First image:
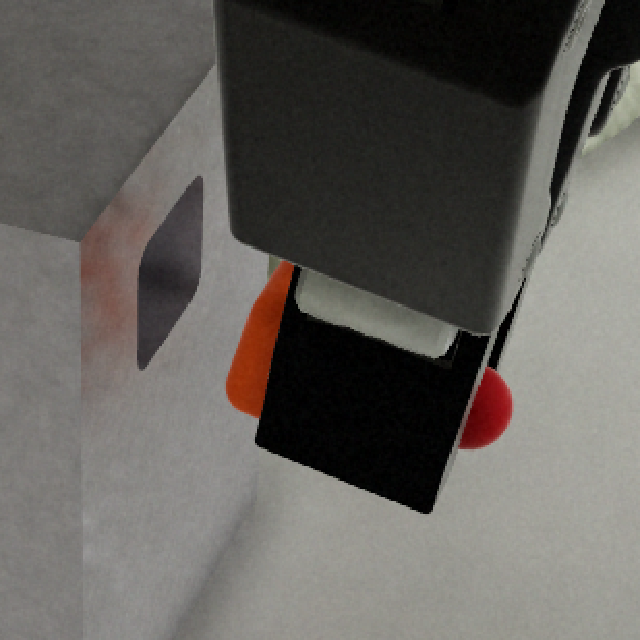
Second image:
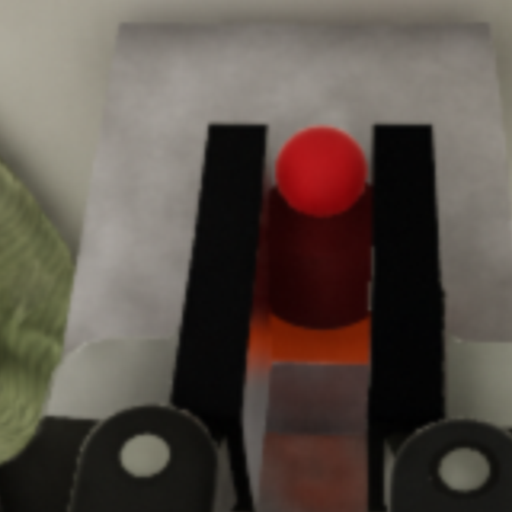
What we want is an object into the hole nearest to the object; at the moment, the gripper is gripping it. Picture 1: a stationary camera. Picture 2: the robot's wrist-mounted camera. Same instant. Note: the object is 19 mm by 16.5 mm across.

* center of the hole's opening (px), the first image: (170, 271)
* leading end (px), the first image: (258, 311)
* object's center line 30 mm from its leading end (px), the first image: (501, 422)
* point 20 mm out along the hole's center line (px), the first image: (337, 313)
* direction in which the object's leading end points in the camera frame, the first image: [-0.90, -0.42, 0.10]
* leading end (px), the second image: (323, 321)
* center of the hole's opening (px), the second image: (327, 374)
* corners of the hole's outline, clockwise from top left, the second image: (253, 314), (402, 315), (405, 435), (246, 433)
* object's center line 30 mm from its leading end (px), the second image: (321, 142)
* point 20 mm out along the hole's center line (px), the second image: (326, 308)
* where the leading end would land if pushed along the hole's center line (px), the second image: (324, 355)
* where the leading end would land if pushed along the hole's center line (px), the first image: (171, 289)

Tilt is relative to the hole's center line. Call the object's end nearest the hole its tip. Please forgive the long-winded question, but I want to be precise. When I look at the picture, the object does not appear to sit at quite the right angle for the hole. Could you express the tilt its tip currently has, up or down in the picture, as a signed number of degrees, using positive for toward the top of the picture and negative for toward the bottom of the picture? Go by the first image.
+10°

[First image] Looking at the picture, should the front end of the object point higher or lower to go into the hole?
lower

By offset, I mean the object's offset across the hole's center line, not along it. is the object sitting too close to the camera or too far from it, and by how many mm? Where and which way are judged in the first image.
too far from the camera, 2.0 mm

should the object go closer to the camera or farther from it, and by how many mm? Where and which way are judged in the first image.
closer to the camera, 2.0 mm

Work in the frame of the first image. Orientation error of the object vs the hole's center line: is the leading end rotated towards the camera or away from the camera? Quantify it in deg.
towards, 9°

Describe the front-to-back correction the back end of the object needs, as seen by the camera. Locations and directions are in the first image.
Leaning toward the camera
